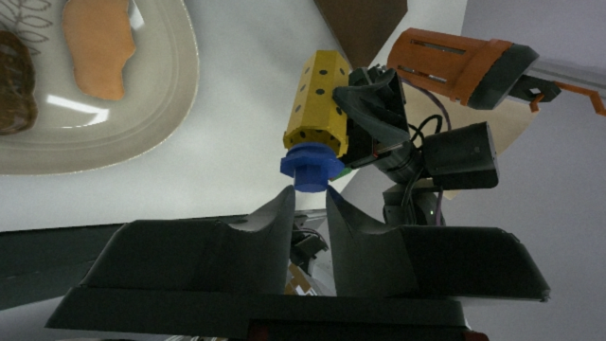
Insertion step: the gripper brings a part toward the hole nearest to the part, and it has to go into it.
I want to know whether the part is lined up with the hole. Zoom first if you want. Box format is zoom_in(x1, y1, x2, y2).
zoom_in(270, 110, 370, 210)
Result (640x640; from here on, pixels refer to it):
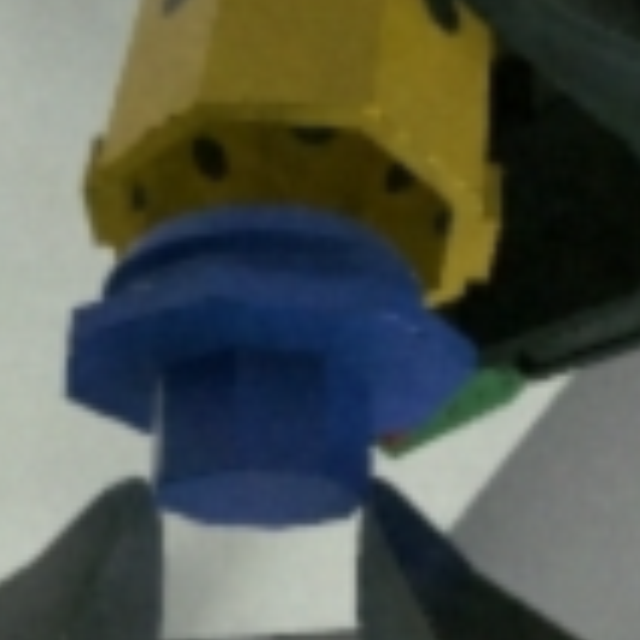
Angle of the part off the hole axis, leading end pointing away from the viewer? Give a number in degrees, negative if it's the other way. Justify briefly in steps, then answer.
If it were straight, the part would be seen about 54° from end-on
It's seen about 64° from end-on
Its back end leans 64 - 54 = 10° away from the viewer, so its leading end points toward the viewer
So: -10
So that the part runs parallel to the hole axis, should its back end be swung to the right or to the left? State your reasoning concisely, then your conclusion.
Leading end at (262, 274)
20 mm back along its center line: (260, 428)
If it were straight, that would be at (239, 415)
The difference has a component of 22.0 px to the right
At about 8.65 px/mm, that's 22.0 / 8.65 = 2.5 mm
Its back end leans asin(2.5 / 20) = 7° that way, so its leading end points to the left
So: Left
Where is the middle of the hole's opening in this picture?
(285, 236)
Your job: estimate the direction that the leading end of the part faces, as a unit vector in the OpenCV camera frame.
[0.03, -0.93, 0.36]
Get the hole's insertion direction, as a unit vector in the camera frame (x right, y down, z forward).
[0.15, -0.86, 0.49]
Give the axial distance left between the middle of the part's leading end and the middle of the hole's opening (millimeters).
6.1
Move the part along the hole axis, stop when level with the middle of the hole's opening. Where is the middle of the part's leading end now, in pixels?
(269, 234)
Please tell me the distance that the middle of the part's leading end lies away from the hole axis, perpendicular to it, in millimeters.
2.0
